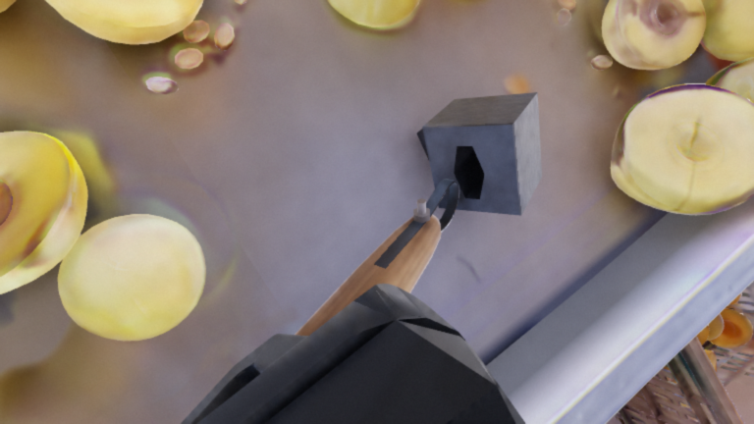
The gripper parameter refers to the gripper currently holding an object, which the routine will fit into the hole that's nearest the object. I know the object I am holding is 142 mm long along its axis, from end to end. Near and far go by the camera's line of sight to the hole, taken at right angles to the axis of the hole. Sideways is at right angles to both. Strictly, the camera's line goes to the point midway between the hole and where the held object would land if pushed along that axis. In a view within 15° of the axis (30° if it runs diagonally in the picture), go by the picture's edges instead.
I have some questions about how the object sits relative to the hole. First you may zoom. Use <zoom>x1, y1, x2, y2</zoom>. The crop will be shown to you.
<zoom>310, 90, 540, 320</zoom>
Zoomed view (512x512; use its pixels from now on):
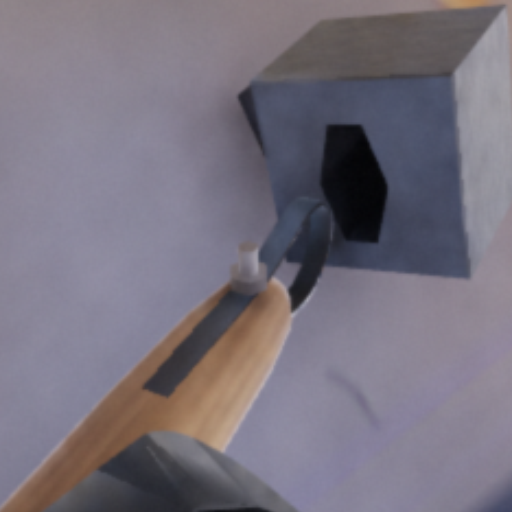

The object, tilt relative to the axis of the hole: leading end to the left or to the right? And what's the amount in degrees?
0°

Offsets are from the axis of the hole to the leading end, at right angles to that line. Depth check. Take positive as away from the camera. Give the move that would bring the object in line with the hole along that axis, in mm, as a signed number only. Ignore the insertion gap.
-8

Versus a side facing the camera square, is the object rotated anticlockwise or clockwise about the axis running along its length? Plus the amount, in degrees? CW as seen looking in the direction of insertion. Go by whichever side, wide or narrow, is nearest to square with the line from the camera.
Anticlockwise, 29°
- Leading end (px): (323, 223)
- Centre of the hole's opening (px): (353, 185)
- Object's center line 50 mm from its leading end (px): (187, 395)
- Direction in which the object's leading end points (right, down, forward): [0.52, -0.53, 0.66]
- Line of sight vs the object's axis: 39°
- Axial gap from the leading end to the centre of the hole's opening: 3 mm
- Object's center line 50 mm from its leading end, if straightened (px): (186, 394)
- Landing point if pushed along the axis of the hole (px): (329, 215)
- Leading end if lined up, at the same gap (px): (347, 193)
